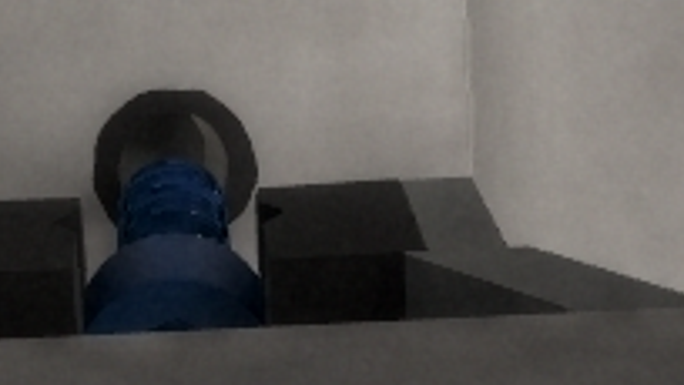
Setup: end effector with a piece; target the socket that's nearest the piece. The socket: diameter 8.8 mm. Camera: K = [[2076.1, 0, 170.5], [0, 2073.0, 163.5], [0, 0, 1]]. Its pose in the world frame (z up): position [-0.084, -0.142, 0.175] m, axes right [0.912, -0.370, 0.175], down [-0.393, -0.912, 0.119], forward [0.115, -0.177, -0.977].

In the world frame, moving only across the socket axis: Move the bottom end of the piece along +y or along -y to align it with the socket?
+y
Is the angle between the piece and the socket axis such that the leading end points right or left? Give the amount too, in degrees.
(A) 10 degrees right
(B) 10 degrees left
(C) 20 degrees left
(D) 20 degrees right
A
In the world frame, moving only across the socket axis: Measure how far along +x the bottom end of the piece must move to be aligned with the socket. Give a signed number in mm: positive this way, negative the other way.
1.7
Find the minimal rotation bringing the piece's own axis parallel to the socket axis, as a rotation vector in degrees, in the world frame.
[-9, 14, 0]
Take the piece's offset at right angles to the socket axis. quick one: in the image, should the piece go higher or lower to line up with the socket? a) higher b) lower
a
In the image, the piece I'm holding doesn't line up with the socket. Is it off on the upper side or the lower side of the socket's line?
lower
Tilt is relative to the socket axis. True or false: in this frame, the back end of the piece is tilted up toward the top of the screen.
False
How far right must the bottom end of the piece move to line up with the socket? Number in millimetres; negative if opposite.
0.8
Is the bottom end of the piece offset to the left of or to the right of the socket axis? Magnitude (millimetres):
0.8 mm left
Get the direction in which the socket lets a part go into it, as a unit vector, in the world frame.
[0.00, 0.00, -1.00]
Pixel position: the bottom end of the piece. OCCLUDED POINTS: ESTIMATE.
(172, 206)
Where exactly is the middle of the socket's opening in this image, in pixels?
(174, 168)
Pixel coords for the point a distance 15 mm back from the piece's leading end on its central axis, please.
(172, 284)
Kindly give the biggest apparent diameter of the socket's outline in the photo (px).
113
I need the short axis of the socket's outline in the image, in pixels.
109
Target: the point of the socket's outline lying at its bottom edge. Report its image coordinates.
(174, 225)
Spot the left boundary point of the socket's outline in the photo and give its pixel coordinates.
(118, 169)
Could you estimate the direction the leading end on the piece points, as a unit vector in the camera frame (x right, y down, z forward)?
[0.00, -0.34, 0.94]
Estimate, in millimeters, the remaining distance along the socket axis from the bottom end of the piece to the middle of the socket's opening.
Can't tell exactly from nearly end-on: about 0 to 13 mm. A look from the side would settle it.
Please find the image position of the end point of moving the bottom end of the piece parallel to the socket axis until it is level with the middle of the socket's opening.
(164, 200)
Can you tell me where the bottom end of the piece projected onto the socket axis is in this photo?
(182, 174)
